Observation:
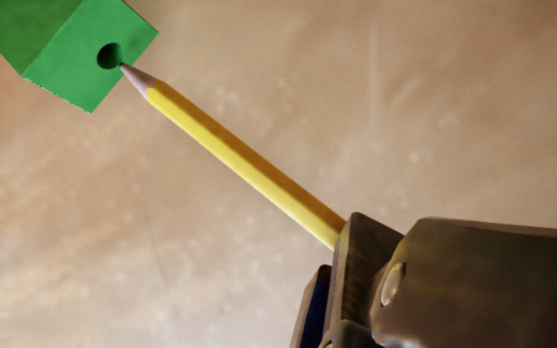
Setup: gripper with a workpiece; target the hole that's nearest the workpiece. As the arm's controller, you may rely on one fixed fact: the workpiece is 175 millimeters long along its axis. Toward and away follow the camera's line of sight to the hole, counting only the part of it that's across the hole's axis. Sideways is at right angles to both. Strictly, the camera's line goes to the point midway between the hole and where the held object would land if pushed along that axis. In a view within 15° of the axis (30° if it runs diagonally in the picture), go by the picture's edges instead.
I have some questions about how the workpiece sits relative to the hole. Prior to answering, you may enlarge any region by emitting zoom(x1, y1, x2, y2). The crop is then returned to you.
zoom(70, 10, 190, 130)
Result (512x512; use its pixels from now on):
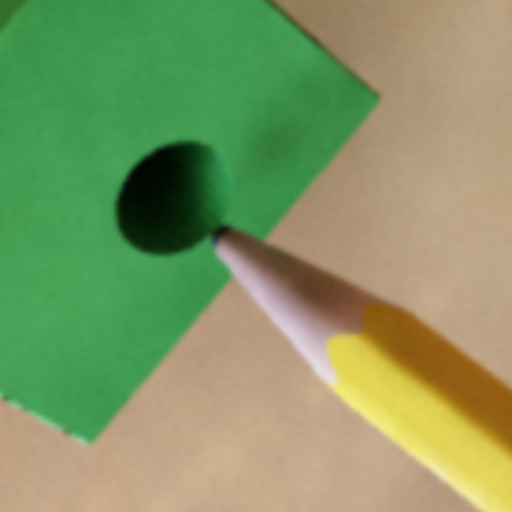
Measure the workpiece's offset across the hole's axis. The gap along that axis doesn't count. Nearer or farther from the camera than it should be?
farther
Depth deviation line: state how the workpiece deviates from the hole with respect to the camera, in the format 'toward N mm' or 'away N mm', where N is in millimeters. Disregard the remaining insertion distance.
away 2 mm
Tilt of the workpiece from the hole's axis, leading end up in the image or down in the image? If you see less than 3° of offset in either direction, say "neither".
Down
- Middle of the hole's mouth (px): [175, 198]
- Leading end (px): [218, 233]
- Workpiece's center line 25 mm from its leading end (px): [463, 427]
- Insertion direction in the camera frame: [-0.66, -0.60, 0.45]
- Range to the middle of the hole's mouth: 16.9 cm
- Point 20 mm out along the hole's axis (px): [350, 365]
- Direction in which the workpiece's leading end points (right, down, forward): [-0.71, -0.55, 0.44]
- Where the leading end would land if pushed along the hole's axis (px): [195, 211]
